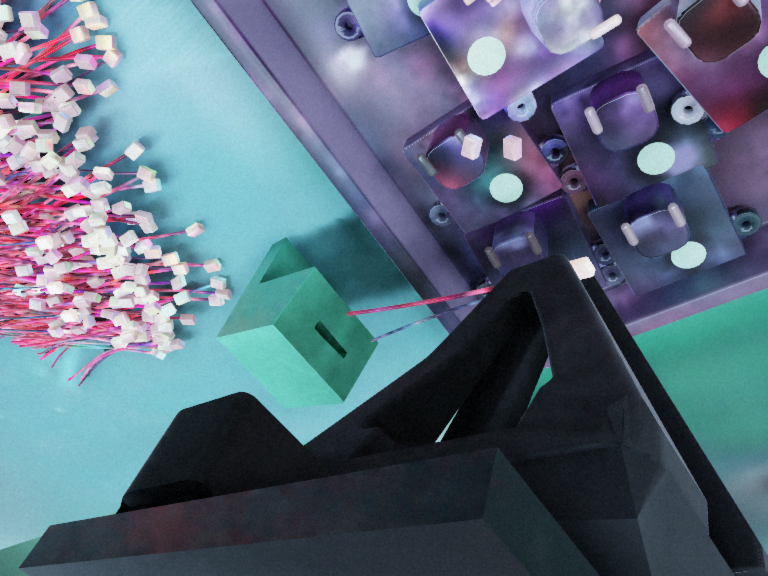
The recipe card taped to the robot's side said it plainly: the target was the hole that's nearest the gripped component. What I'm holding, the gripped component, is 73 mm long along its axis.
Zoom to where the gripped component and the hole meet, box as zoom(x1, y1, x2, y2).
zoom(260, 220, 520, 480)
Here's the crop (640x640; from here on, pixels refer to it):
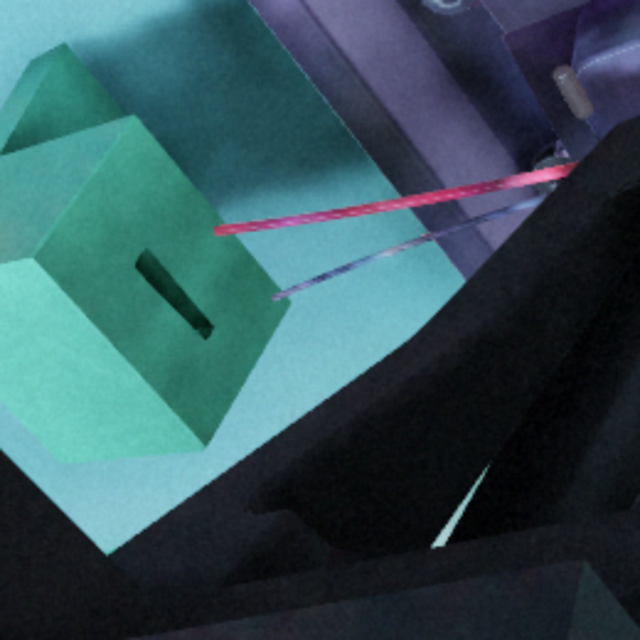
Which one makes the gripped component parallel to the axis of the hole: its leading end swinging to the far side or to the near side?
far side
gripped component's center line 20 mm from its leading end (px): [372, 232]
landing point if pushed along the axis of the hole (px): [158, 281]
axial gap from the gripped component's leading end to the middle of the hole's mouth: 15.7 mm
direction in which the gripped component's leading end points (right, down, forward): [-0.73, 0.22, 0.65]
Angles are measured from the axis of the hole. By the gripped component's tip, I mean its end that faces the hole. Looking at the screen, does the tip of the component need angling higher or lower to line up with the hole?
Higher
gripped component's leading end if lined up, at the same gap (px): [260, 280]
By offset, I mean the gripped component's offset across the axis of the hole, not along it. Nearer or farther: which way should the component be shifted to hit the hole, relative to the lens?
Farther
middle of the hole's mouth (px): [175, 296]
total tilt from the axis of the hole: 4 degrees
